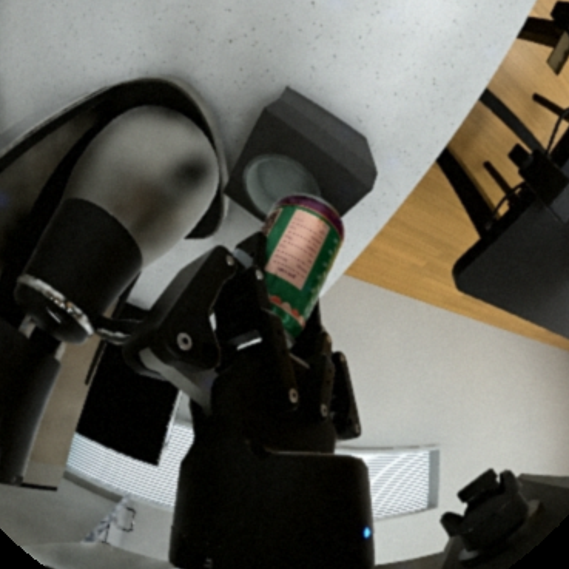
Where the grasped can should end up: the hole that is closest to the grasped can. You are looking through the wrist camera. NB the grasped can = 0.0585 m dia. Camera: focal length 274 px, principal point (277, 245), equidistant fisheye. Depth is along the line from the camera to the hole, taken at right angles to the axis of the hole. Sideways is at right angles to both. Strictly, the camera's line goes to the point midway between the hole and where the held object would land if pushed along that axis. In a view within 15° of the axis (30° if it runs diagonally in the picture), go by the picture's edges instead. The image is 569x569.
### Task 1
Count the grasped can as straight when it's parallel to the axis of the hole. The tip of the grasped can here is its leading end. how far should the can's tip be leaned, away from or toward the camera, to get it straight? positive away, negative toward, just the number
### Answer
+7.1°

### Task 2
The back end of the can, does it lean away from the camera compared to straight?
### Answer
Yes

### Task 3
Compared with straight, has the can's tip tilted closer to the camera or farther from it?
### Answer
Closer to the camera.

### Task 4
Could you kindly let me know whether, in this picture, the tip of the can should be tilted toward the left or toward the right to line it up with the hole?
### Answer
The tip should be tilted toward the right.

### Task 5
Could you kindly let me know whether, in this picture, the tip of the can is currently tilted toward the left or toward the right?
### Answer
The tip is tilted toward the left.

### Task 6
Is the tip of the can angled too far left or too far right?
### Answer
Too far left

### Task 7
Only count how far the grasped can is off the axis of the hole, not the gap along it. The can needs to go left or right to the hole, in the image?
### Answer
Left

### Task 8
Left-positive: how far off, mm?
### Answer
-30.6 mm

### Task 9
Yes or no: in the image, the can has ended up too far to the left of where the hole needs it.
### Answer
No
